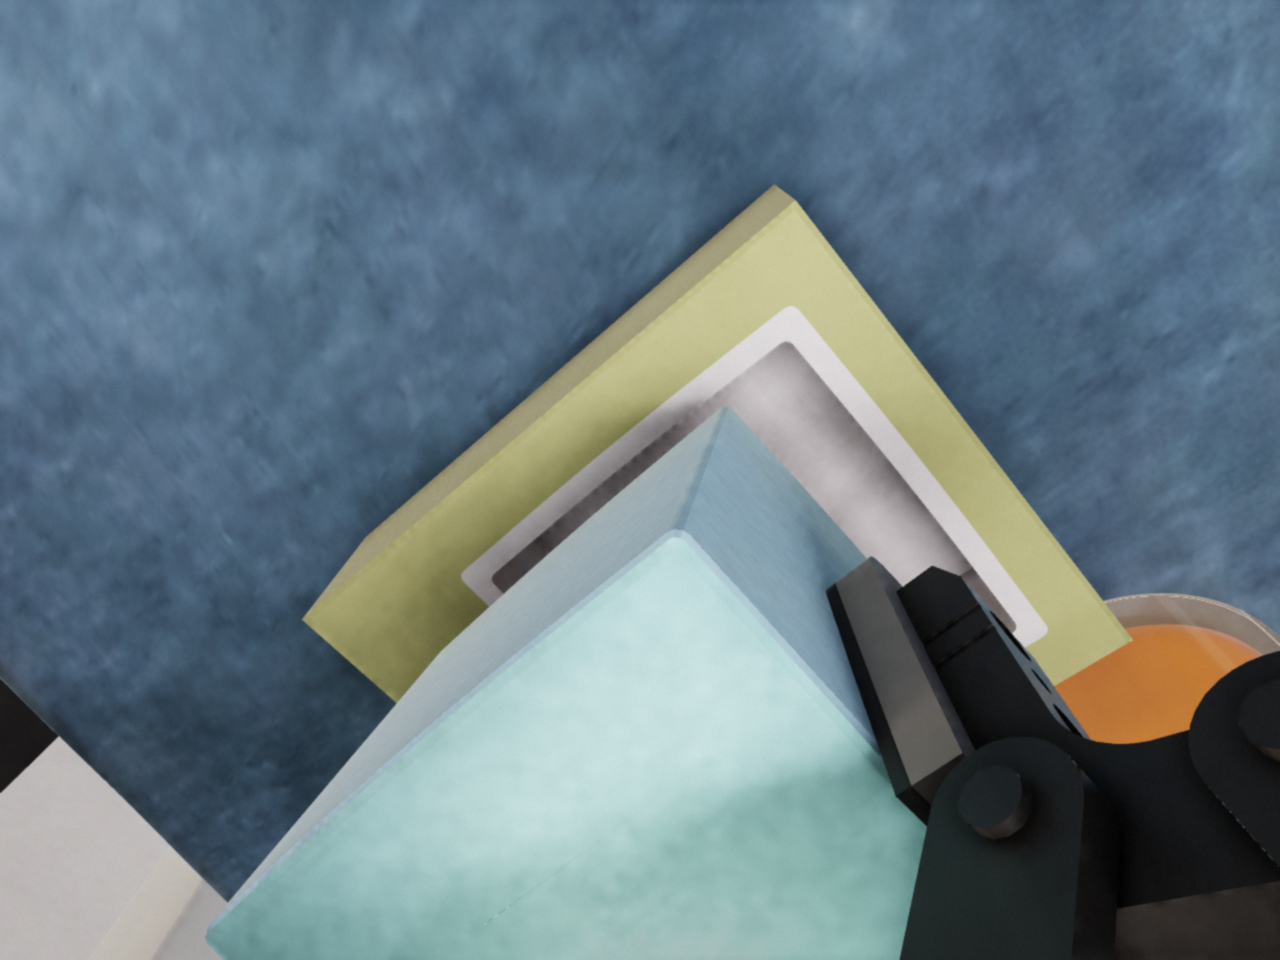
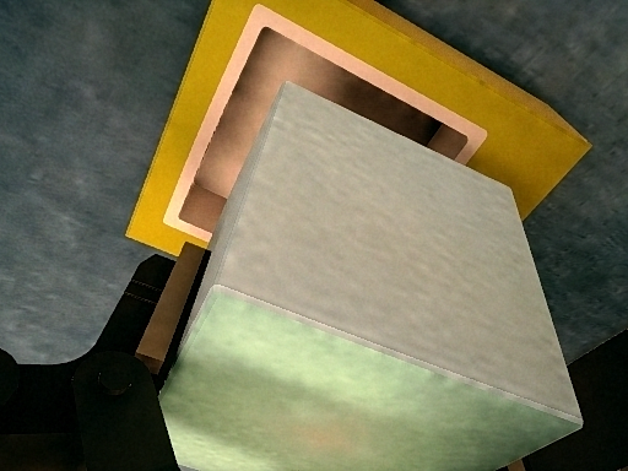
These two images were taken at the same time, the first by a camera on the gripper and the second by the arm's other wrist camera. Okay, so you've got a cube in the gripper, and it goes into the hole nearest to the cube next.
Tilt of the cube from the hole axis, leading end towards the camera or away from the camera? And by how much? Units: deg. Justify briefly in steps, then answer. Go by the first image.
Leading end at (709, 680)
50 mm back along its center line: (680, 875)
If it were straight, that would be at (718, 921)
The difference has a component of 42.4 px towards the camera
At about 6.02 px/mm, that's 42.4 / 6.02 = 7.0 mm
Its rear end leans asin(7.0 / 50) = 8° that way, so its leading end points away from the camera
Answer: away, 8°
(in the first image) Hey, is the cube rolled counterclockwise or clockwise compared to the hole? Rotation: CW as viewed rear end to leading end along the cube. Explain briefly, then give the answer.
Across its leading end, its midline runs from (571, 532) to (840, 821)
Matched to the hole, that would run from (578, 527) to (833, 825)
So it's rolled about 2° counterclockwise
Answer: counterclockwise
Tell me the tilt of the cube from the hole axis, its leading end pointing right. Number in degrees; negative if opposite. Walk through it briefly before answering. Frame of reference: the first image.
Leading end at (709, 680)
50 mm back along its center line: (680, 875)
If it were straight, that would be at (718, 921)
The difference has a component of 32.4 px left
At about 8.12 px/mm, that's 32.4 / 8.12 = 4.0 mm
Its rear end leans asin(4.0 / 50) = 5° that way, so its leading end points right
Answer: 5
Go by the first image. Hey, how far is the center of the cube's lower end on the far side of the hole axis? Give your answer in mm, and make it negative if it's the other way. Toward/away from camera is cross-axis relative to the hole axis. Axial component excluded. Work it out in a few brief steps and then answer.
The first image: leading end at (709, 680), hole at (752, 601)
The second image: leading end at (342, 222), hole at (314, 181)
Let g be the gap along the axis, d the offset away from the first image's camera, and s the offset to the right in the first image
s ≈ -9.1 mm
In the first image it looks 12.9 mm out along the axis: 0.51 g + 0.86 d + 0.04 s = 12.9
In the second image it looks 12.7 mm out along the axis: 0.48 g - 0.43 d - 0.77 s = 12.7
Solving: g = 16.8 mm, d = 5.5 mm
Answer: 5.5
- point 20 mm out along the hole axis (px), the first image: (760, 661)
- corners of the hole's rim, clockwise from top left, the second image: (260, 22), (470, 138), (353, 292), (176, 218)
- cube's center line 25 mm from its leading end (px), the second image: (337, 281)
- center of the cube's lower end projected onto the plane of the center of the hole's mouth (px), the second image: (341, 195)
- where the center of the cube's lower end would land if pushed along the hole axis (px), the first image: (707, 628)
